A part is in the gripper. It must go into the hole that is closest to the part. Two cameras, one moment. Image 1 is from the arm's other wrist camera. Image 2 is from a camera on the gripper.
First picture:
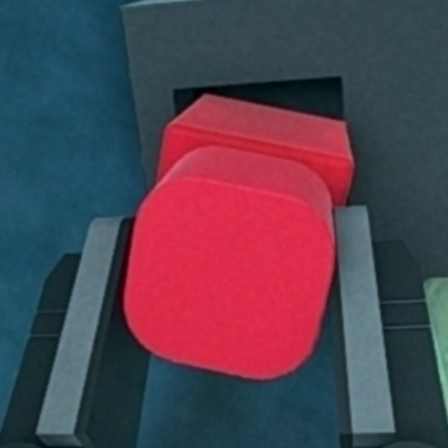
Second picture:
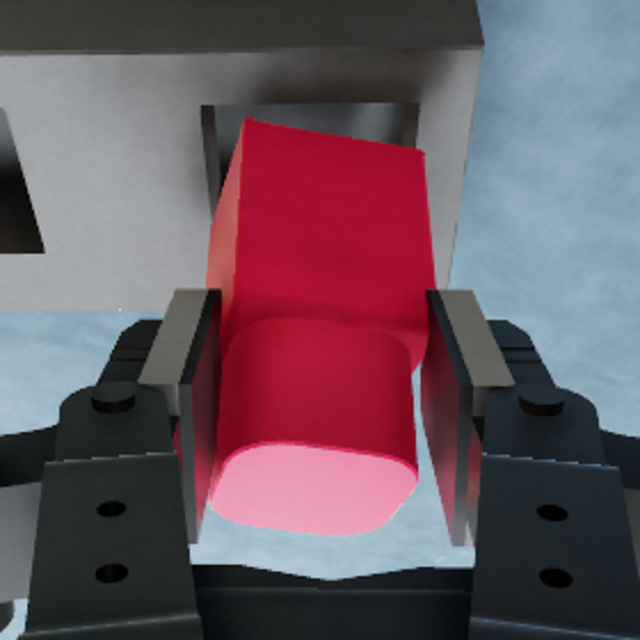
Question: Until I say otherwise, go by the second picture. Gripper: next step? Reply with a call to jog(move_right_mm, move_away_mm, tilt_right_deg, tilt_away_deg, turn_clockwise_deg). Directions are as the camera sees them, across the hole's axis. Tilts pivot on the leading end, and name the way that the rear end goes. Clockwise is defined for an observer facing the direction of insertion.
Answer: jog(-0.4, 1.5, 1, -4, -15)

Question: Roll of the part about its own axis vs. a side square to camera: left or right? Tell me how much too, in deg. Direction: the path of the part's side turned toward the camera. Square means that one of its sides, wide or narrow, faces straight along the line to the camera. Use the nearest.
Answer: 15° right

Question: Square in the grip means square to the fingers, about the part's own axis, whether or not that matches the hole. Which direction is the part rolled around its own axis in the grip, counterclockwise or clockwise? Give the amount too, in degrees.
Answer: 15° clockwise
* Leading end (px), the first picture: (260, 176)
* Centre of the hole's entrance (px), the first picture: (263, 164)
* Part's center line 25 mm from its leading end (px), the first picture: (249, 210)
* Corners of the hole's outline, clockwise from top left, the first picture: (172, 88), (342, 75), (351, 237), (191, 244)
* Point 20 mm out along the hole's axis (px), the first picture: (254, 194)
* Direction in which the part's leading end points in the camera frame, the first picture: [0.11, -0.23, 0.97]
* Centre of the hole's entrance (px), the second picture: (309, 183)
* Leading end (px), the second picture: (312, 192)
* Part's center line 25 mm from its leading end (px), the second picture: (312, 307)
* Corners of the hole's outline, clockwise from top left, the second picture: (199, 105), (420, 102), (405, 251), (214, 252)
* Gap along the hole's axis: 4.0 mm
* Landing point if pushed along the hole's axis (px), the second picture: (312, 177)
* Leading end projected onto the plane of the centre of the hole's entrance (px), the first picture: (261, 170)
